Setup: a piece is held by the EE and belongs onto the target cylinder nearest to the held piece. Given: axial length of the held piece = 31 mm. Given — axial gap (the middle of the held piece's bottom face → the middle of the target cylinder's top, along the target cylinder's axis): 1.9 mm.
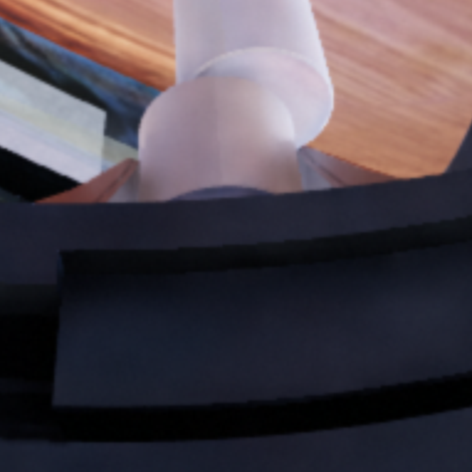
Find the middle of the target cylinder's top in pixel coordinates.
[256, 109]

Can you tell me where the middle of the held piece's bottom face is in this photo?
[216, 132]

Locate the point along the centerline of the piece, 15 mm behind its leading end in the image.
[219, 183]

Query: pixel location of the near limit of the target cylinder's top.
[251, 50]

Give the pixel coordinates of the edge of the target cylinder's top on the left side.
[177, 116]

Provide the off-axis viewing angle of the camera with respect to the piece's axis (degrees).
39.9 deg

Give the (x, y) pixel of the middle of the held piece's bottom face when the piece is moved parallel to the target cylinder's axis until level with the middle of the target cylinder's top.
[215, 126]

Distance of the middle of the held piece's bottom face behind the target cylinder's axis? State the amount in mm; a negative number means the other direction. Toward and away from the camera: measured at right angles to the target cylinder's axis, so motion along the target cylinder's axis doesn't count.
4

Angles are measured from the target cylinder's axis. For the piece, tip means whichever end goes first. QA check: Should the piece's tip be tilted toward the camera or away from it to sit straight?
The tip should be tilted 3.7° toward the camera.

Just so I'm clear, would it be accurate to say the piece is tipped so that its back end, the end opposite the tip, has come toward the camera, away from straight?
Yes
